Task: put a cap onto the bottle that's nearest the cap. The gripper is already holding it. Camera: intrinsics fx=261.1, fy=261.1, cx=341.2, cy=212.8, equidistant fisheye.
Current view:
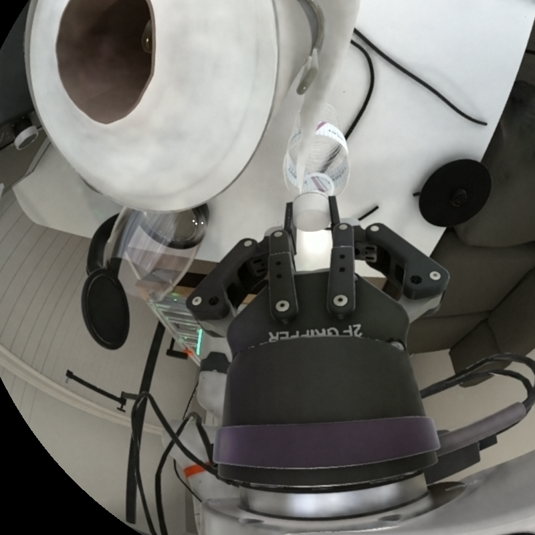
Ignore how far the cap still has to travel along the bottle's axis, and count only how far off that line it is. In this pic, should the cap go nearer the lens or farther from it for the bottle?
Farther
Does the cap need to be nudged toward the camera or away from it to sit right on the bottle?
Away from it
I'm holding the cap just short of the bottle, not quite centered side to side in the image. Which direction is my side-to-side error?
Leftward.
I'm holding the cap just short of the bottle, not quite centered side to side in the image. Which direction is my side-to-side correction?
Rightward.
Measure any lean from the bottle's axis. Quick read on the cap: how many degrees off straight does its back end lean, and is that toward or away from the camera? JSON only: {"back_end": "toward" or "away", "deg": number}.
{"back_end": "away", "deg": 11}
